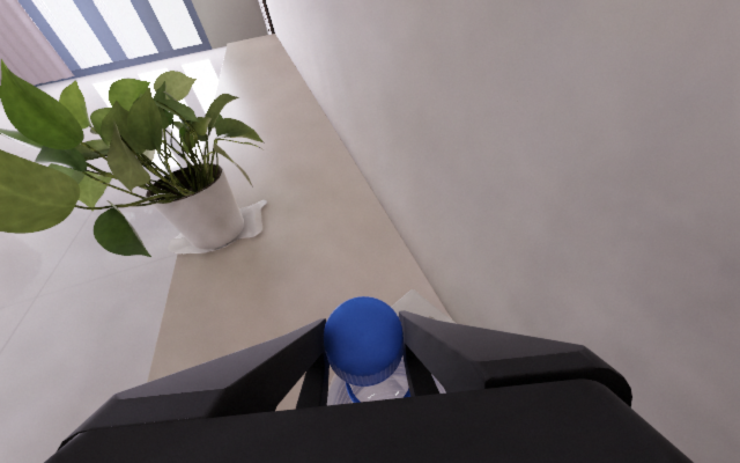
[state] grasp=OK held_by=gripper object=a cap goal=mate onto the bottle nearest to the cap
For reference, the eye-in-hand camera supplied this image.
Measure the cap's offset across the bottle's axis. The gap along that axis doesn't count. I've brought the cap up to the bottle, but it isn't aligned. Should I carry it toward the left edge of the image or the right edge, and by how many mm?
The right edge, 3 mm
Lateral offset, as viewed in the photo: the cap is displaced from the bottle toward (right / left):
Left
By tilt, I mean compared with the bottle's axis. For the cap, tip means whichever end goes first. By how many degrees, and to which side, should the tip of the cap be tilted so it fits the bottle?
3° to the right
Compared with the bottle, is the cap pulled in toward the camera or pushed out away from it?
Pushed out
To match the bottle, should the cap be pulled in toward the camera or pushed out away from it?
Pulled in
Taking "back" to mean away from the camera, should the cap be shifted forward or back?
forward
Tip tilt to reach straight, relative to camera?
8° toward the camera.
